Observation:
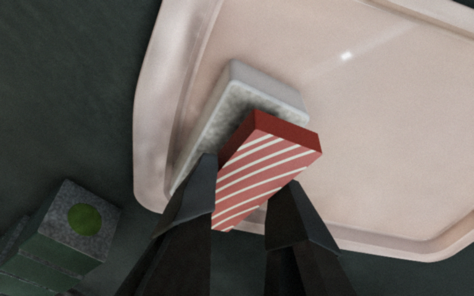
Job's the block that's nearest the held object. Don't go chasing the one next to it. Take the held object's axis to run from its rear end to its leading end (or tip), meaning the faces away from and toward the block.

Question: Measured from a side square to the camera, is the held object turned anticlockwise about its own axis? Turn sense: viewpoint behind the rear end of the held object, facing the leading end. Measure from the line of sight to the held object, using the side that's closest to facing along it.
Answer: No
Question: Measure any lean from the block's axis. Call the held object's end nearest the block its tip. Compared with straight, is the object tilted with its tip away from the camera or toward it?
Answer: It's tilted with its tip toward the camera.
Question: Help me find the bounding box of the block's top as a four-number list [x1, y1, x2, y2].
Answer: [166, 81, 312, 217]
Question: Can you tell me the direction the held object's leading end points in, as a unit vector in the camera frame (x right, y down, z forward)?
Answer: [-0.02, -0.79, 0.61]
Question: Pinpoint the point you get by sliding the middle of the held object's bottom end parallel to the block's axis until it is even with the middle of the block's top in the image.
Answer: (237, 155)
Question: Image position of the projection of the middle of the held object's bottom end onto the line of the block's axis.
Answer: (233, 178)
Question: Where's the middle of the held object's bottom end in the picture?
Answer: (238, 173)
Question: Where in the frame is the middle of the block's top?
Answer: (232, 161)
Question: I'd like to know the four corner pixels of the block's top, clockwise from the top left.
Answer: (232, 81), (312, 119), (233, 217), (166, 196)
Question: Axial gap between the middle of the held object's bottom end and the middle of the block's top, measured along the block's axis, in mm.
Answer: 11.5 mm
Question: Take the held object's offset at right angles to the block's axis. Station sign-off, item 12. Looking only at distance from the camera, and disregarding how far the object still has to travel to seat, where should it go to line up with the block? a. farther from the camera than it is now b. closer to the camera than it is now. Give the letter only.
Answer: a
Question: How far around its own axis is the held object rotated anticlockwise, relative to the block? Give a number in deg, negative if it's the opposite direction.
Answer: 0
